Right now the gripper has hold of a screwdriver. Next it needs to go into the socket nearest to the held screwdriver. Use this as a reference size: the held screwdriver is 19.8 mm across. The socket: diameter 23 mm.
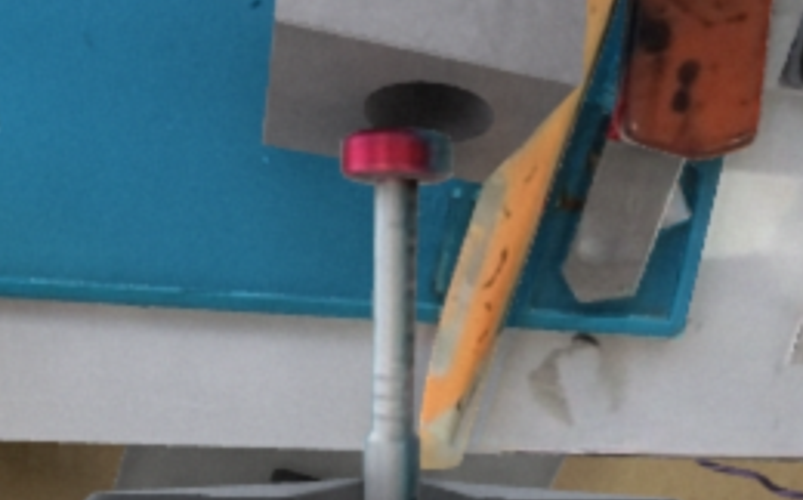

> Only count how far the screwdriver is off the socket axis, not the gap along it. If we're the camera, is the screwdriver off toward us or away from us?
away from us

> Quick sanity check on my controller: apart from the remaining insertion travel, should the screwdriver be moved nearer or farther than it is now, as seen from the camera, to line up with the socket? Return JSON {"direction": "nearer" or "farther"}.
{"direction": "nearer"}

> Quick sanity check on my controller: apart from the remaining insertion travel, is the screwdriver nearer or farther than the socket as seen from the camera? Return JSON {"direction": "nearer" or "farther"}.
{"direction": "farther"}

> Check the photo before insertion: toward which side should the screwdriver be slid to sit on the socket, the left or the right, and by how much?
The right, 4.9 mm

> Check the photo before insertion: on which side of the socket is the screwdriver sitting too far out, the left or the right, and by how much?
The left, 4.9 mm

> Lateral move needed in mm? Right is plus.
4.9 mm

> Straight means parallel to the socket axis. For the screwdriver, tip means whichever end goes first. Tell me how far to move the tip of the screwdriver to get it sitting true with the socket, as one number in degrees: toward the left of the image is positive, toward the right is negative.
-4°

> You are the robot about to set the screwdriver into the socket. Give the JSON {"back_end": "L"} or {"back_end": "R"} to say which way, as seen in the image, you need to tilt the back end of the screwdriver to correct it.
{"back_end": "L"}

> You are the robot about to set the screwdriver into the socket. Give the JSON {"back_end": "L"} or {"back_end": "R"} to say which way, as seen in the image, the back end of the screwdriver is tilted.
{"back_end": "R"}

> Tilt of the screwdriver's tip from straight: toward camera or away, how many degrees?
Toward, 13°

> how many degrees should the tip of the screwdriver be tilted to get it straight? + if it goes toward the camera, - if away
-13°

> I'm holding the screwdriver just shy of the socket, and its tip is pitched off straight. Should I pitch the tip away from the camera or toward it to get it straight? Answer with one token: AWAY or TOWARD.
AWAY
